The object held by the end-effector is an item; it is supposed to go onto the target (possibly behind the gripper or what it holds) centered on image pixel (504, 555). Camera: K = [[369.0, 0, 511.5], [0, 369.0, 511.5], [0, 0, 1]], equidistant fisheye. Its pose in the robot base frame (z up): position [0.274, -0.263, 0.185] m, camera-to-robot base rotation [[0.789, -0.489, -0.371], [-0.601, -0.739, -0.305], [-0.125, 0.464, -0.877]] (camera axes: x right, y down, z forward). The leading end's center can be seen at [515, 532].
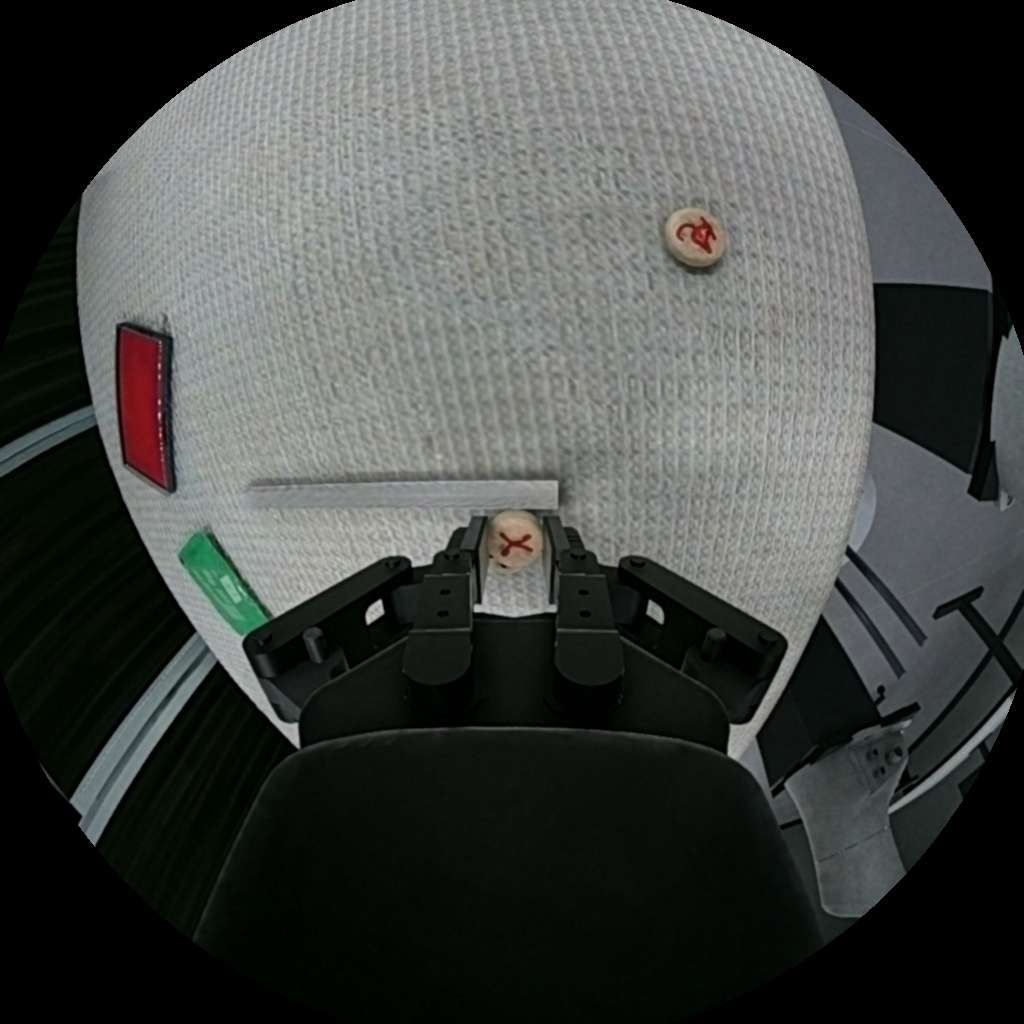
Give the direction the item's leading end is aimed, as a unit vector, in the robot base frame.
[-0.14, 0.00, -0.99]
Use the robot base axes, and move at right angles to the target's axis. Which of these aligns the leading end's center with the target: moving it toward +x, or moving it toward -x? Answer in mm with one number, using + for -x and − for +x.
14.4
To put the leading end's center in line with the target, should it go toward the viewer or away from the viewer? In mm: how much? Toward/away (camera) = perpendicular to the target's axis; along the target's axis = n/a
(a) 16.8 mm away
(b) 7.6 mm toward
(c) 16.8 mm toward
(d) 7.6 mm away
a
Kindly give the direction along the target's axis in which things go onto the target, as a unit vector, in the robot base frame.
[0.00, 0.00, -1.00]
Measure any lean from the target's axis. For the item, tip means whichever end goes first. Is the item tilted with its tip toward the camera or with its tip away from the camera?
It's tilted 6° with its tip away from the camera.
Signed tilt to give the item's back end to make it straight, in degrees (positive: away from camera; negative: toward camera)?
+6°
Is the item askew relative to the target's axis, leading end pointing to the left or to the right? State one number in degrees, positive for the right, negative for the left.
-5
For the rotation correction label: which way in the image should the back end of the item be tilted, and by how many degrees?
Left, 5°
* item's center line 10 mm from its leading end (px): [515, 542]
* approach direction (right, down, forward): [0.12, -0.46, 0.88]
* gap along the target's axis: 4.7 mm
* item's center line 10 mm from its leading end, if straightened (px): [512, 544]
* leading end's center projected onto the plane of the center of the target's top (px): [516, 527]
